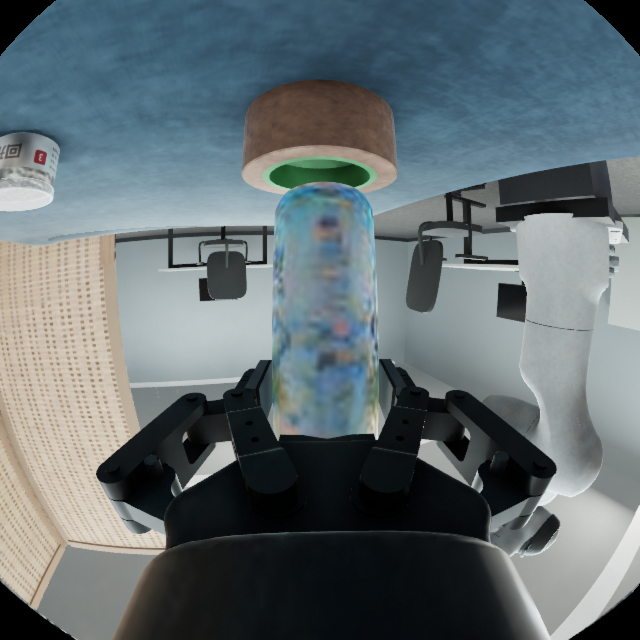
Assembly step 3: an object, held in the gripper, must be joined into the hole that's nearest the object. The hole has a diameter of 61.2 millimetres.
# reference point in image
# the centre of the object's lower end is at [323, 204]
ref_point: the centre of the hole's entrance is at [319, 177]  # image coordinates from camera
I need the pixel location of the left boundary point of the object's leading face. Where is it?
[279, 205]
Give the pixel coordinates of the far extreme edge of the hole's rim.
[319, 191]
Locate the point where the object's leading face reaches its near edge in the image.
[323, 180]
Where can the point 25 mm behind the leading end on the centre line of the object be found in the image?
[324, 243]
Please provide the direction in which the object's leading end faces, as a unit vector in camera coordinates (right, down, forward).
[-0.01, -1.00, 0.09]
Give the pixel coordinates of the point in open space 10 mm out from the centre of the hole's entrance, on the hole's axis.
[319, 192]
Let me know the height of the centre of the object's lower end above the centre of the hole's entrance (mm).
19.0 mm
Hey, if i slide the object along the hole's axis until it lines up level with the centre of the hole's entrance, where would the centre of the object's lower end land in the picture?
[323, 174]
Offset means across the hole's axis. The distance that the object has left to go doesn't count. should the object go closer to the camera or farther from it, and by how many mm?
farther from the camera, 7.2 mm
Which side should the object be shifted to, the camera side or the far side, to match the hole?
The far side, 7.2 mm.
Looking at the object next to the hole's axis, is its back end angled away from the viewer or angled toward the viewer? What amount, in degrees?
Toward, 15°
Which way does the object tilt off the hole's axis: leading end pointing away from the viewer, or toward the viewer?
Away
